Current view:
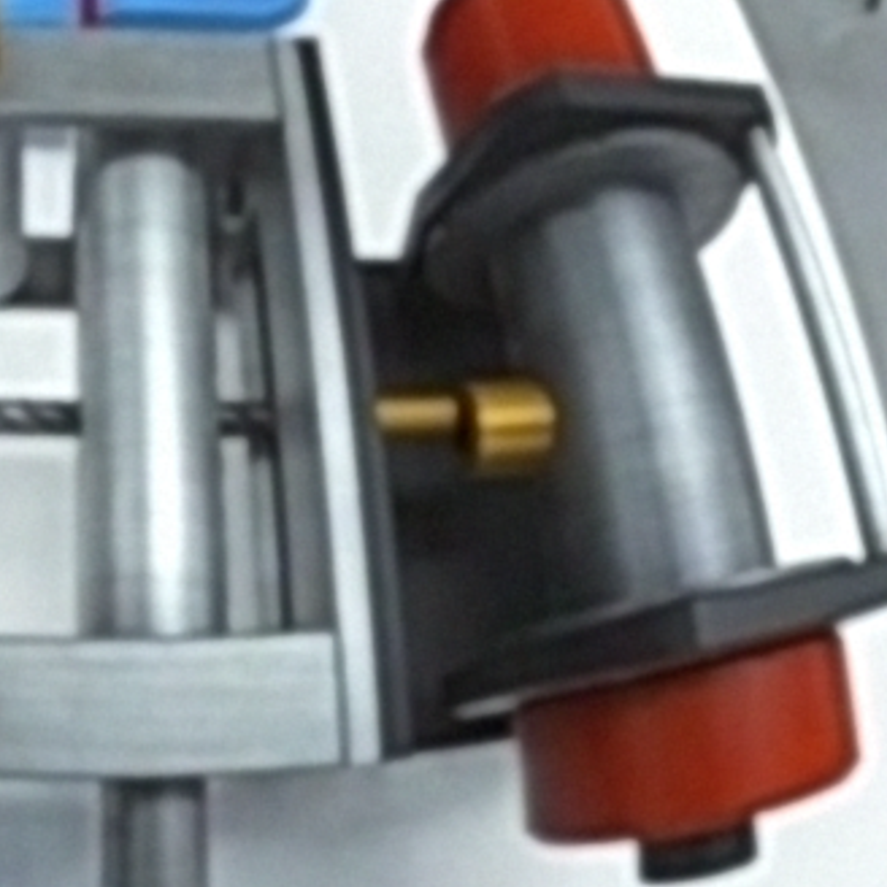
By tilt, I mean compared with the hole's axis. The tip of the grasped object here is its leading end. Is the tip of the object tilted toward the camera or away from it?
away
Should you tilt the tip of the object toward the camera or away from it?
toward
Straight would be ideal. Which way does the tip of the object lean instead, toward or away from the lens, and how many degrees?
Away from the lens, 3°
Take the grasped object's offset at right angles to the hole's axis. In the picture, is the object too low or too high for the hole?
It's too high in the picture.
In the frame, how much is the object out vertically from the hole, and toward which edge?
3.7 mm, toward the top edge
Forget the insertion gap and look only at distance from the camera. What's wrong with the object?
Too far from the camera.
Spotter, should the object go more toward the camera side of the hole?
Yes
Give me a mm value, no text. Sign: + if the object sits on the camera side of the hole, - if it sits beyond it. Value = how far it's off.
-4.3
